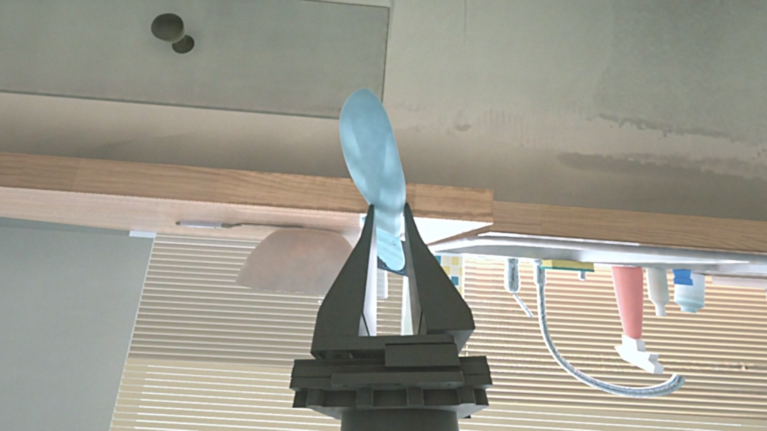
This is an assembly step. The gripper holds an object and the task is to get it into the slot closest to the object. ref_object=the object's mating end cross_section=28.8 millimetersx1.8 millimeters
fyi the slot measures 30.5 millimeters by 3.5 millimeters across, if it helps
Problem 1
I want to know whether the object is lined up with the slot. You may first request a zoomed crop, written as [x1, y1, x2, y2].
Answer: [340, 240, 440, 340]
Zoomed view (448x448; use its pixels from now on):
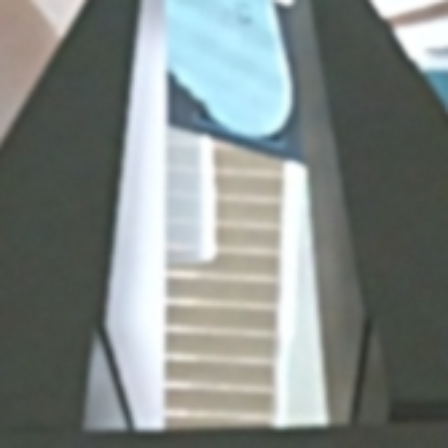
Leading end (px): (239, 130)
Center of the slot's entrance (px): (239, 130)
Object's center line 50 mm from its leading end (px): (233, 91)
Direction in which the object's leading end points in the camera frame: [0.07, 0.41, 0.91]
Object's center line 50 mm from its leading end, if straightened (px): (239, 137)
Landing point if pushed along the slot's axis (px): (239, 129)

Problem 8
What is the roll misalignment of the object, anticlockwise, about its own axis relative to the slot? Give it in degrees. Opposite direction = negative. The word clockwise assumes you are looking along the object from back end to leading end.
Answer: -4

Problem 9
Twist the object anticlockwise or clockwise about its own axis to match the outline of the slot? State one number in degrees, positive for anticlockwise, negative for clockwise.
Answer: 4

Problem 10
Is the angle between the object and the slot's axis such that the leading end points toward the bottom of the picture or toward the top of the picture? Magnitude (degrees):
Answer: Down, 14 degrees

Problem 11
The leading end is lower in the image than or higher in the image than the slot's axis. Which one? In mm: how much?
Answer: Higher, 0.1 mm
